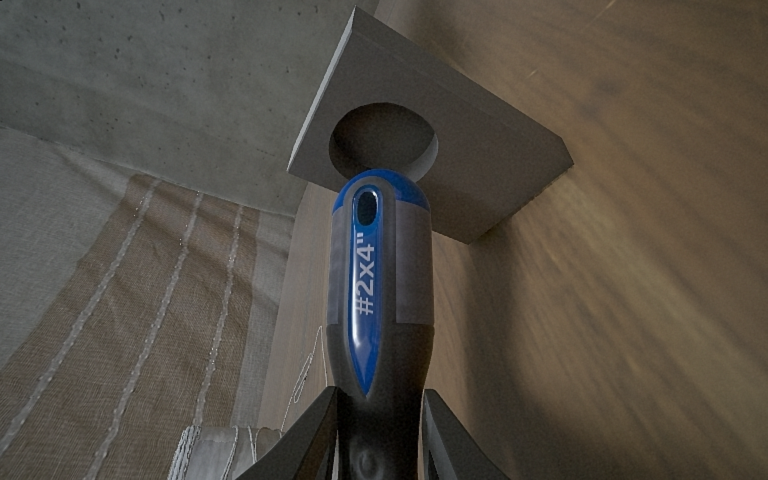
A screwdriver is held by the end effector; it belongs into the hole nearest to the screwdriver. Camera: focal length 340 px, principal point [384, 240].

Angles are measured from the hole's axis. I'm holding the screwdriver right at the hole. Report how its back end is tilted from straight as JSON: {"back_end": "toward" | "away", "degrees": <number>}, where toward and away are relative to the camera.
{"back_end": "away", "degrees": 19}
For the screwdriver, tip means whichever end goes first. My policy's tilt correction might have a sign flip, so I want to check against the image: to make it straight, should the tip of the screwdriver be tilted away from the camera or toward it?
The tip should be tilted away from the camera.
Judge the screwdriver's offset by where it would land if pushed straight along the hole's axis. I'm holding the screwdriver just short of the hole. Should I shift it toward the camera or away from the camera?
I should shift it toward the camera.
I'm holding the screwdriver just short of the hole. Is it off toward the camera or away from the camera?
It's off away from the camera.
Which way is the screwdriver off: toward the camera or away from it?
Away from the camera, 6.7 mm.
